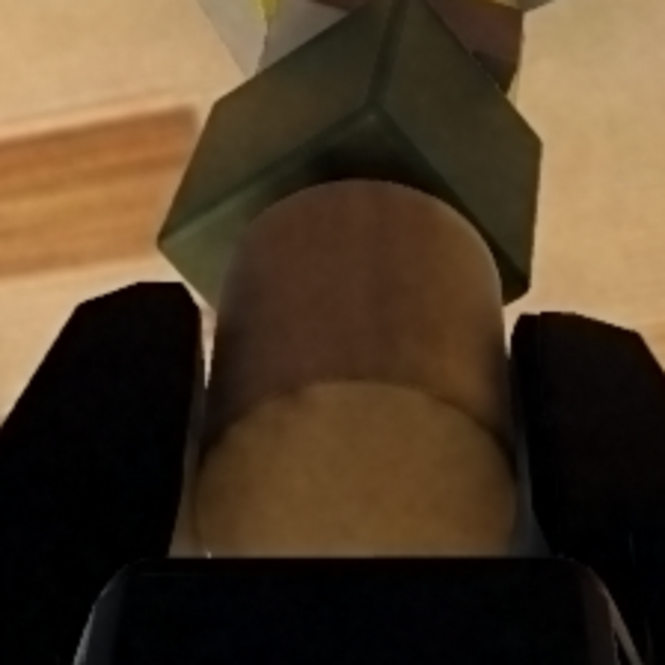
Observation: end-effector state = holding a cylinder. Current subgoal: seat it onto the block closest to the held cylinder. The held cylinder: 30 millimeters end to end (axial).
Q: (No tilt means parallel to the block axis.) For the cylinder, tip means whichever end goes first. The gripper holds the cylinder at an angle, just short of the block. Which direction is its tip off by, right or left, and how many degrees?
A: Left, 7 degrees

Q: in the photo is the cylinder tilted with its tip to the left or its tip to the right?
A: left

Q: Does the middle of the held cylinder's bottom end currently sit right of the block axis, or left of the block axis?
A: Right

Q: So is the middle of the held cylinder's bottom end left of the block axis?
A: No

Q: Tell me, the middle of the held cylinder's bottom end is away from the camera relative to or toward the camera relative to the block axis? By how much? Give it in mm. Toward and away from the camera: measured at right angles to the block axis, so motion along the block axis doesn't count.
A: Toward, 2.7 mm
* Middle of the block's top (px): (340, 270)
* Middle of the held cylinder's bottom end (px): (360, 295)
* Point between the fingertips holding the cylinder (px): (359, 384)
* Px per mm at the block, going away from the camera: 7.9
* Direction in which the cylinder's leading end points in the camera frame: [-0.01, -0.45, 0.89]
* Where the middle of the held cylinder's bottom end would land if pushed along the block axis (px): (370, 255)
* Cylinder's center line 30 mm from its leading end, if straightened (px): (314, 500)
